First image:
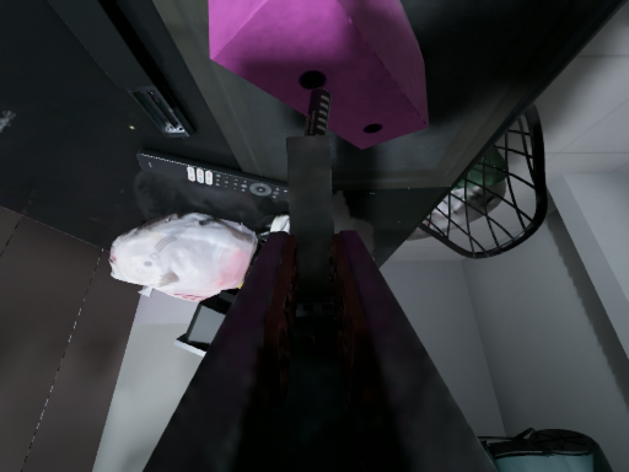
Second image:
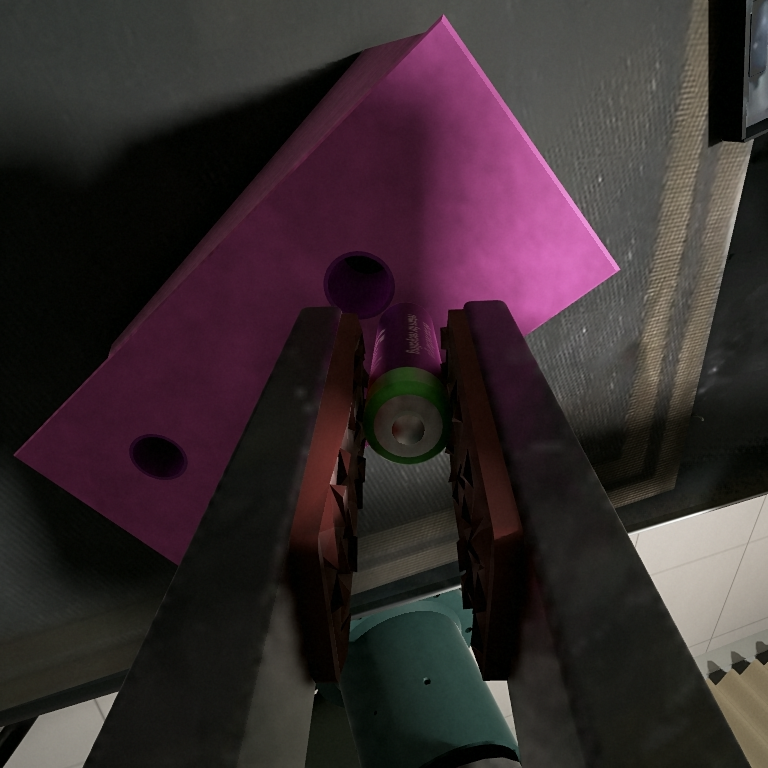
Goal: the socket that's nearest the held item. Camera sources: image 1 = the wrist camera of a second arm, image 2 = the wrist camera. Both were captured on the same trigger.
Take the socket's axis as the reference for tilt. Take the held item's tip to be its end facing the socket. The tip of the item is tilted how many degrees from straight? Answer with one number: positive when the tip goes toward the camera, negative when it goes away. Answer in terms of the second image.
-10.3°
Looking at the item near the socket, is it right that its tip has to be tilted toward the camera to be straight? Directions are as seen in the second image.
Yes
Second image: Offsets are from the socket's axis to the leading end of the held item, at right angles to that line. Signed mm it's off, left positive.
-10.0 mm
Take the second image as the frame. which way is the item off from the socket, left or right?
right
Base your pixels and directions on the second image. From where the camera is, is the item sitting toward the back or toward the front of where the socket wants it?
back
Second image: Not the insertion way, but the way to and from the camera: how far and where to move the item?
1.8 mm closer to the camera
